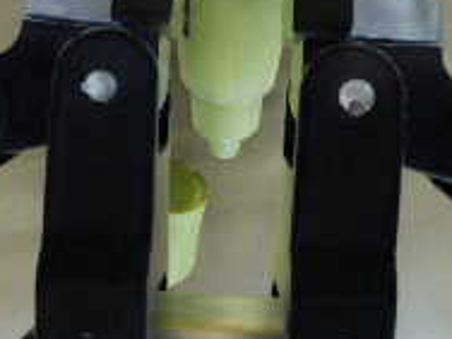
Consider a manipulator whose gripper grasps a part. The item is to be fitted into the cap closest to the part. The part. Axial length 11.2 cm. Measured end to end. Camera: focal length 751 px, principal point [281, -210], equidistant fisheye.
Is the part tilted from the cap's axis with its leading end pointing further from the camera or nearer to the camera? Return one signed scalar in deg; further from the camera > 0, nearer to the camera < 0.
+3

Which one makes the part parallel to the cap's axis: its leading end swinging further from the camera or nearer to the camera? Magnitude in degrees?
Nearer, 3°

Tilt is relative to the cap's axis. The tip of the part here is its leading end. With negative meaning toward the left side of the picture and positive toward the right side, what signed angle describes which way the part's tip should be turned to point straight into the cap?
-11°

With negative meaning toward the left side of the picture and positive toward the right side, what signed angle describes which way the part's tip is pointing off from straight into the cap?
+11°

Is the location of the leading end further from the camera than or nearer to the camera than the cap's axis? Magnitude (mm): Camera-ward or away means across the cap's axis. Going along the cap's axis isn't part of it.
0 mm

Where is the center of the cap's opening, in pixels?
[168, 184]

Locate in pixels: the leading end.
[223, 157]

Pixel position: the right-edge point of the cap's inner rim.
[200, 193]

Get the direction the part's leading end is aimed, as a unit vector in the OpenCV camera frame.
[-0.08, 0.97, 0.25]

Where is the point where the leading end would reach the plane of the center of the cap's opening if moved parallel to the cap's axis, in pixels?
[210, 198]
